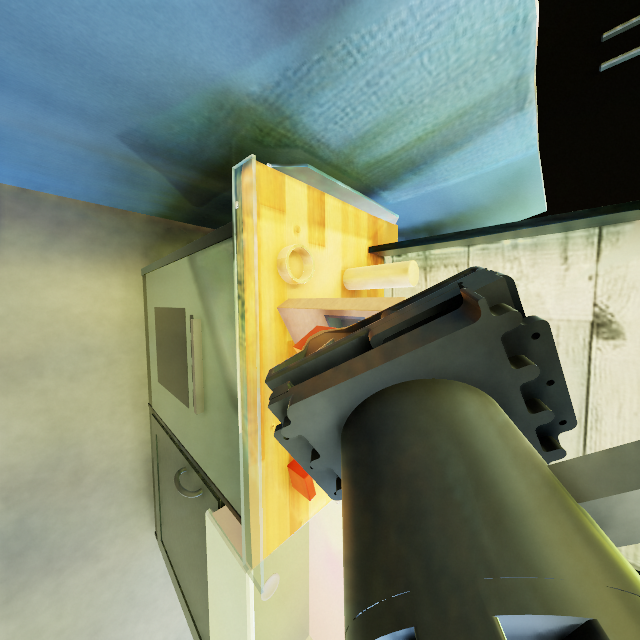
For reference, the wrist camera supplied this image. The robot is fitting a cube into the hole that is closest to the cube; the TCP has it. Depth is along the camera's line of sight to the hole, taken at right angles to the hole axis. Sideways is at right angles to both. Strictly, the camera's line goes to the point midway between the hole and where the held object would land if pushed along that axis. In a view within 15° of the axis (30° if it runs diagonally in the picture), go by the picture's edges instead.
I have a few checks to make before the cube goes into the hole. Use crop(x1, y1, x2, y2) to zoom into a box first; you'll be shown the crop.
crop(280, 290, 400, 410)
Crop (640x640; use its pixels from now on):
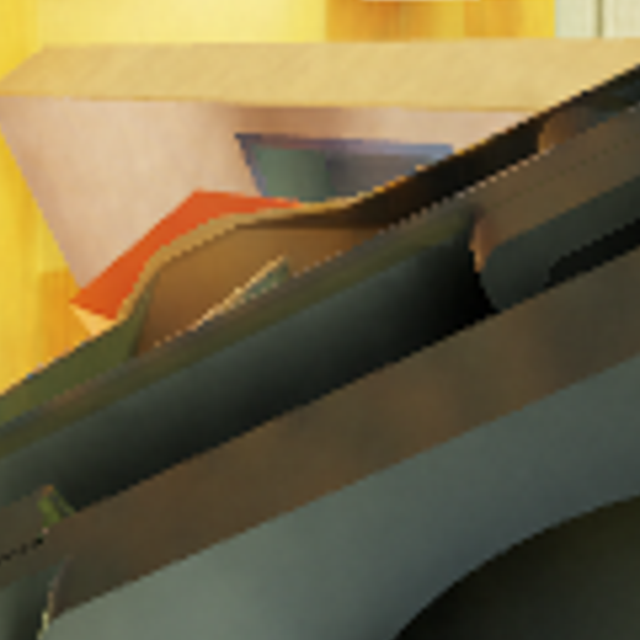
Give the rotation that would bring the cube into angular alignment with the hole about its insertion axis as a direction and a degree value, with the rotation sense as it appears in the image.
clockwise 11.2 deg
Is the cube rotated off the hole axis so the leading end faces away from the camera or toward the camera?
Toward
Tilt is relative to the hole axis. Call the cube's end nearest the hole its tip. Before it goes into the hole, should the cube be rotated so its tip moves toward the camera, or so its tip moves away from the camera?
It should be rotated so its tip moves away from the camera.
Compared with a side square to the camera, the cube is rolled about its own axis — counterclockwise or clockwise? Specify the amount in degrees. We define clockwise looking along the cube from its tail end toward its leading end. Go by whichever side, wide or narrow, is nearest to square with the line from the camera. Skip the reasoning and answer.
Clockwise, 25.9°
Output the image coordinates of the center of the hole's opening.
[374, 242]
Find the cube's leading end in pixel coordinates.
[295, 266]
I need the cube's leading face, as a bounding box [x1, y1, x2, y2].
[197, 185, 402, 355]
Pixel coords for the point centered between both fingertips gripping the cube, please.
[244, 312]
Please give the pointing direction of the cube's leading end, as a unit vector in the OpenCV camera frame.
[0.71, -0.61, 0.34]
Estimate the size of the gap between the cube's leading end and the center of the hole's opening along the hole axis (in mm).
11.5 mm
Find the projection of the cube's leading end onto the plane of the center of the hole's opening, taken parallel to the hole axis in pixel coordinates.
[336, 222]
